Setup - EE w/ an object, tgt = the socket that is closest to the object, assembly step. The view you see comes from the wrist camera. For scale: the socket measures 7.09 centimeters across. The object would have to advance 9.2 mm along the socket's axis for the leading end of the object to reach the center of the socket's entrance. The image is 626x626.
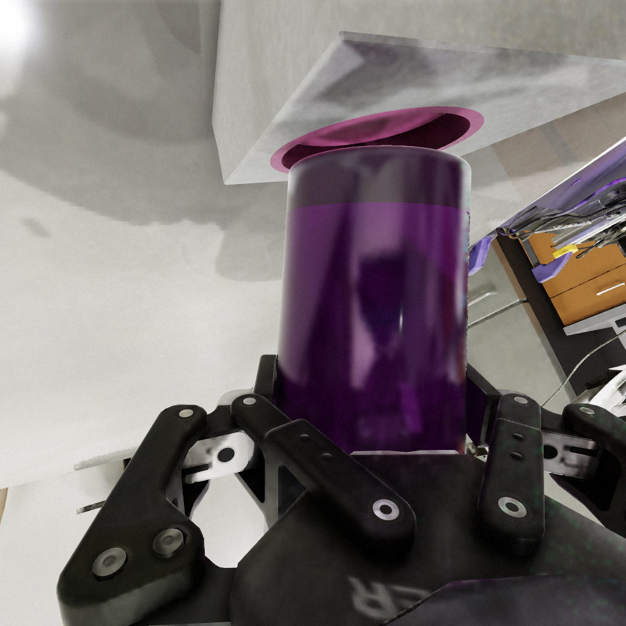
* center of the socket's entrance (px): (371,149)
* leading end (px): (376,171)
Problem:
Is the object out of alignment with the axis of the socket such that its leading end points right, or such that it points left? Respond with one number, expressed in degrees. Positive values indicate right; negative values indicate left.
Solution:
9.2
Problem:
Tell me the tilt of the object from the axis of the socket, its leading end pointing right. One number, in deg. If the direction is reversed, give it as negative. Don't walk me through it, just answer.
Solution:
9.2
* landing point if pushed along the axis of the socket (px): (373,146)
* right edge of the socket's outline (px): (467,130)
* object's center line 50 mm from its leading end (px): (370,301)
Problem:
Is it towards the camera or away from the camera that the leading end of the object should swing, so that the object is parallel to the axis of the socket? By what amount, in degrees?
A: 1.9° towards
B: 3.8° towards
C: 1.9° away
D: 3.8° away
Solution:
B
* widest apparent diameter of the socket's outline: 192 px
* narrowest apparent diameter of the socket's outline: 47 px
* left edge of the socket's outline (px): (284,166)
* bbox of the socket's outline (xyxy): [281, 112, 470, 173]
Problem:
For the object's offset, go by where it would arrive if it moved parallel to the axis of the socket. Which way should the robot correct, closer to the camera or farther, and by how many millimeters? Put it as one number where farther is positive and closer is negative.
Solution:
+4 mm
